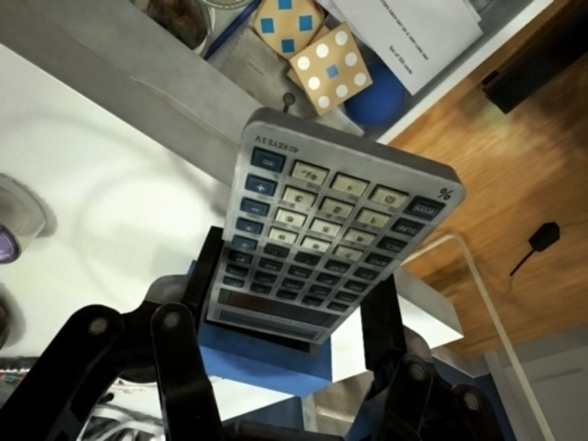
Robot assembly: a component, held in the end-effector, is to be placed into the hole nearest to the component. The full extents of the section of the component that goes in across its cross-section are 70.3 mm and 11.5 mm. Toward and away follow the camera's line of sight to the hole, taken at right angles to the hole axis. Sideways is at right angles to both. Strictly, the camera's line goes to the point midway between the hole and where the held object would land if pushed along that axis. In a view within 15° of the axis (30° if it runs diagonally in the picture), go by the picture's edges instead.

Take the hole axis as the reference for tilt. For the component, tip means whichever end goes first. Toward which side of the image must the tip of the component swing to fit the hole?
Left
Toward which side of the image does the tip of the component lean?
Right
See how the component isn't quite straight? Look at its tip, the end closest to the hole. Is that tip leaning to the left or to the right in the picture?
Right
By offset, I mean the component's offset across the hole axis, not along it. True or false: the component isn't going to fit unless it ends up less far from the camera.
False
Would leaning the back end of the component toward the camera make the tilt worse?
Yes
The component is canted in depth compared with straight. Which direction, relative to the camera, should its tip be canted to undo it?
Toward the camera
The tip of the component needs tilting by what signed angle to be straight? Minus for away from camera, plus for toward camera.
+10°
